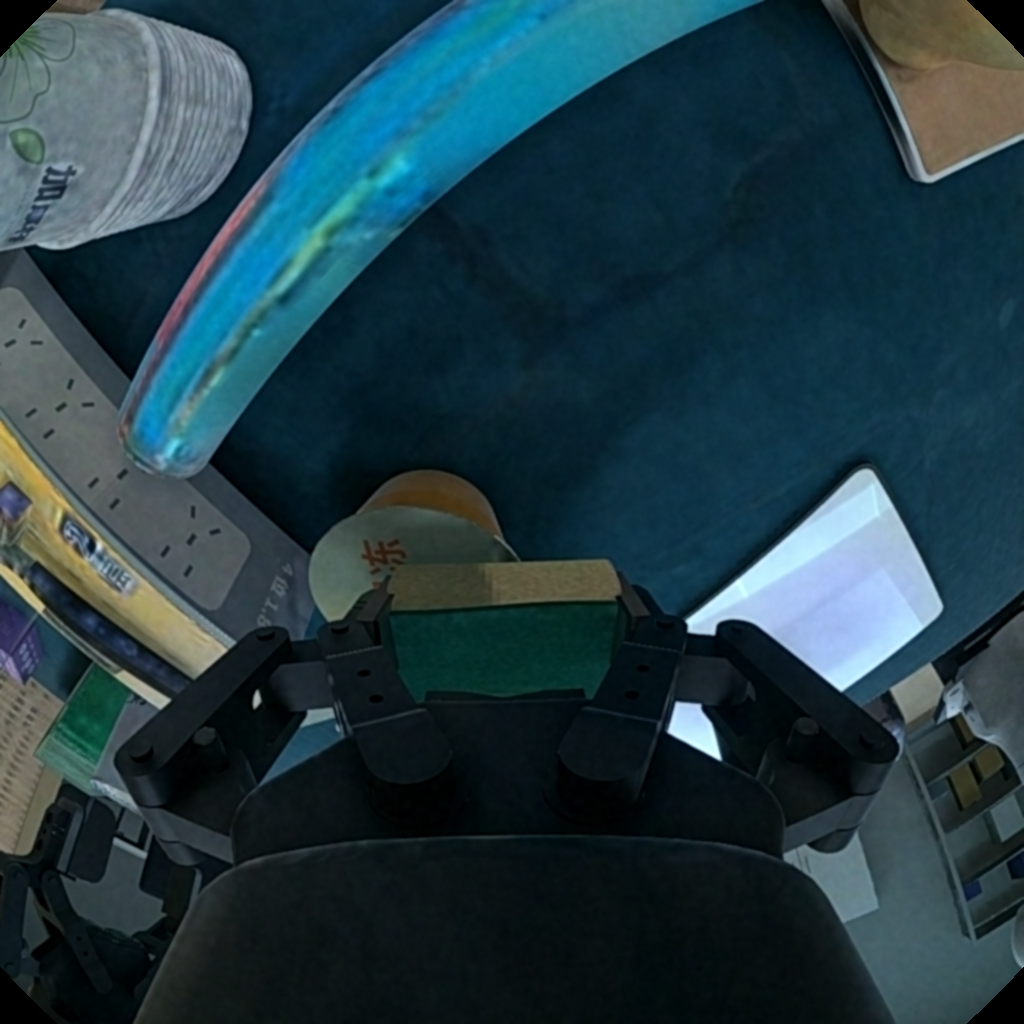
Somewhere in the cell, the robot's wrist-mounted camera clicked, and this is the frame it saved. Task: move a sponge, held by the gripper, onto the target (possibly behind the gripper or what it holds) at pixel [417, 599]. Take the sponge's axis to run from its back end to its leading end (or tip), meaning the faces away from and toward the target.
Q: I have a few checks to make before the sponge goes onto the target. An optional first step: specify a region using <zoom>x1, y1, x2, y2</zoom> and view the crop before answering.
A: <zoom>210, 270, 830, 890</zoom>
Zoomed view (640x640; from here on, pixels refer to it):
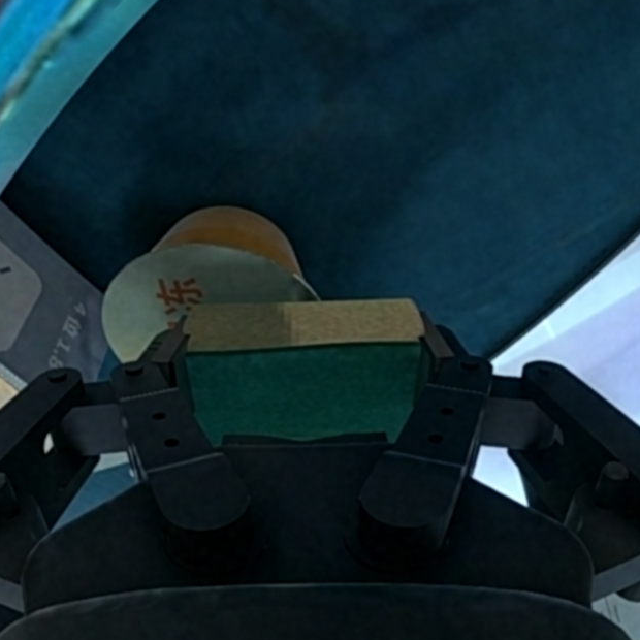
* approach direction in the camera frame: [-0.02, -0.59, 0.80]
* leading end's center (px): x=310, y=424
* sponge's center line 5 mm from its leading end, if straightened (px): x=310, y=435
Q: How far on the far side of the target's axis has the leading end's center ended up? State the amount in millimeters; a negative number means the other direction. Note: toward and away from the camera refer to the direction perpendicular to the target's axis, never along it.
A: 30.0
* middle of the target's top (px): x=214, y=340
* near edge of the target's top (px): x=211, y=245
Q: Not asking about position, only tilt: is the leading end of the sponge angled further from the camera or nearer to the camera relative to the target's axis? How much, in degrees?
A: 12 deg further
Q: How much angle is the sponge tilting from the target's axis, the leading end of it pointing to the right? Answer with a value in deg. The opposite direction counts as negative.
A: 0
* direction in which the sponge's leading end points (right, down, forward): [-0.03, -0.42, 0.91]
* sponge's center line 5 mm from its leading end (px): x=310, y=434
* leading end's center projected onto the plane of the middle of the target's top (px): x=309, y=398
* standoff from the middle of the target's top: 12.6 mm
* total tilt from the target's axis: 12 deg
